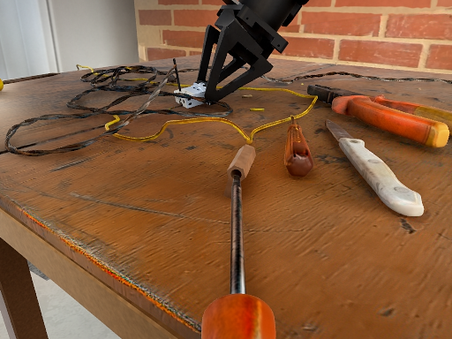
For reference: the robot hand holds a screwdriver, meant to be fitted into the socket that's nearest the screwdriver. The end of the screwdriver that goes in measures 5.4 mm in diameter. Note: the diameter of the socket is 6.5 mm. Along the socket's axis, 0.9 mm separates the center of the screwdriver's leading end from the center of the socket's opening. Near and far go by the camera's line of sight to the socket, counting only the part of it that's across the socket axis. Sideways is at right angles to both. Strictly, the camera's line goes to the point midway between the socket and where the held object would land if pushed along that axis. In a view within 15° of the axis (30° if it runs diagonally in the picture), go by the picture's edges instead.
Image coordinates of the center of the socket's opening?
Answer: (236, 174)

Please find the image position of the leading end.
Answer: (236, 175)

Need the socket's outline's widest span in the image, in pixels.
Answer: 11 px

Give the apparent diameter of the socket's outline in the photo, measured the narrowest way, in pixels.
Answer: 10 px

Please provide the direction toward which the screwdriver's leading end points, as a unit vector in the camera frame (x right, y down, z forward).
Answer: [0.02, -0.38, 0.92]

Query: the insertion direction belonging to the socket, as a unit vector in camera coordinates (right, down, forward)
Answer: [0.24, -0.39, 0.89]

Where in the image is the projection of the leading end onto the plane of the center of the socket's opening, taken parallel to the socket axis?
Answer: (236, 174)

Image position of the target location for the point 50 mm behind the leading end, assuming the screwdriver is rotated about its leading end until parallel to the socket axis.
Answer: (212, 220)

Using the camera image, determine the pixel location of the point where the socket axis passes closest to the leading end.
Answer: (235, 175)

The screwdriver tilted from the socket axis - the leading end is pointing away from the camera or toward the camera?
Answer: away

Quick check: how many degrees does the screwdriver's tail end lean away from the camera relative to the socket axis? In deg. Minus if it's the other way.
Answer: -6

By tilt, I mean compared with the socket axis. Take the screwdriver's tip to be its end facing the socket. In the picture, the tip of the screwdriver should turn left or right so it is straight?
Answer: right

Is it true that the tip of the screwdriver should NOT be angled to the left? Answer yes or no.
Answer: yes
